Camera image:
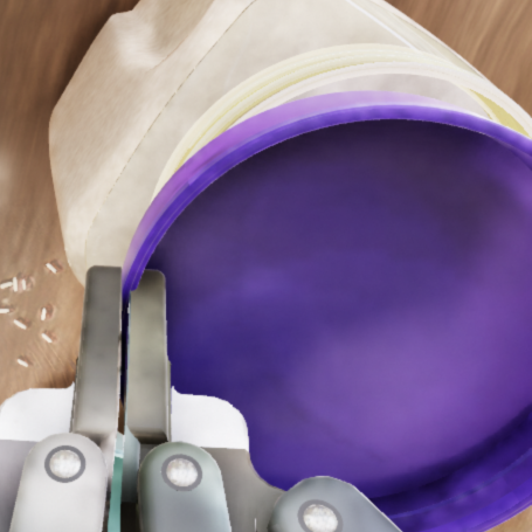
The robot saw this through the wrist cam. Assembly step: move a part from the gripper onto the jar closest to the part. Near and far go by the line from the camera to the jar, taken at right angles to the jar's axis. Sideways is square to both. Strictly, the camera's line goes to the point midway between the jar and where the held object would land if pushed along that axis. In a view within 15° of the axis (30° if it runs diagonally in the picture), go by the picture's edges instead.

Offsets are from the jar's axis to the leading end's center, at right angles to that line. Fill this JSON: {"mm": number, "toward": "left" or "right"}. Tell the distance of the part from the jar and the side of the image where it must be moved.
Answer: {"mm": 8.7, "toward": "right"}

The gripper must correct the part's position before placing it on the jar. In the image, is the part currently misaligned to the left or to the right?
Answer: To the left

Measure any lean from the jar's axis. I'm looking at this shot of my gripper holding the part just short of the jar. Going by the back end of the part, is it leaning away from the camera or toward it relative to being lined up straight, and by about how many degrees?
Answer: Toward the camera, 5°

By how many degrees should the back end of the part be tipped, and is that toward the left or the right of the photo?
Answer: 4°, toward the right.

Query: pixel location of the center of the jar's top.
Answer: (365, 273)

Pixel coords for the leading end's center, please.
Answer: (345, 315)

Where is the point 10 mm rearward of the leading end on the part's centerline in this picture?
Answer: (359, 339)

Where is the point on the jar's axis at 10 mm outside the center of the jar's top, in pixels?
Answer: (386, 295)

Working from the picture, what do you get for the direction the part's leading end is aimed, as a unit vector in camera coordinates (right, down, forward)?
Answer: [0.05, -0.34, 0.94]

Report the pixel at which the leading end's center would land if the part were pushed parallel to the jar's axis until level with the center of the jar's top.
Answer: (331, 298)

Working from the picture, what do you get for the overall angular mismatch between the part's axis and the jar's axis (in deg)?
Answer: 7
